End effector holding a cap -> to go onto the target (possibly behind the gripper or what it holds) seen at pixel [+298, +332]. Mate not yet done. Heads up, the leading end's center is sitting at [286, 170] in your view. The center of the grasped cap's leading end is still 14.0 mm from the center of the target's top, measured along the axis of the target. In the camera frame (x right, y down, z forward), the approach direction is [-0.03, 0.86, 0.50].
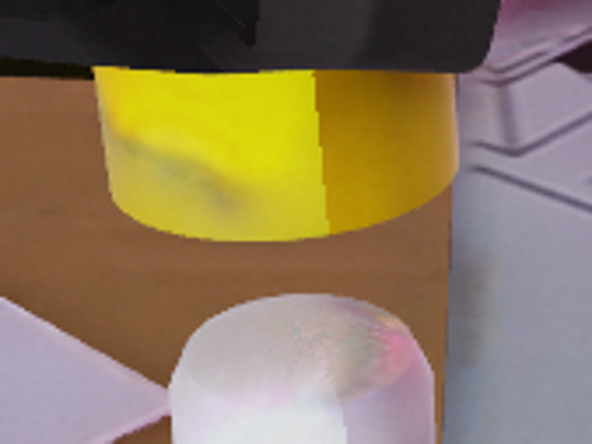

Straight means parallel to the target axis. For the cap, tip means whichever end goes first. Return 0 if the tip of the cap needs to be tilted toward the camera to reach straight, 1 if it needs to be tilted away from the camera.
1
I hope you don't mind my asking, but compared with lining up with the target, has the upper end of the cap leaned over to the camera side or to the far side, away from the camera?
Far side
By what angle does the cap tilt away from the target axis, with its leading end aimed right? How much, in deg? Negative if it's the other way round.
2
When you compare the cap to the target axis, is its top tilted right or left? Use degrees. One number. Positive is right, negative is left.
-2
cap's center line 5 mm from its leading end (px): [279, 107]
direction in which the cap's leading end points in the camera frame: [0.02, 0.89, 0.46]
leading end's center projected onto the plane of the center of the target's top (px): [296, 333]
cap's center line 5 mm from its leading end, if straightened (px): [282, 109]
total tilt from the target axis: 4°
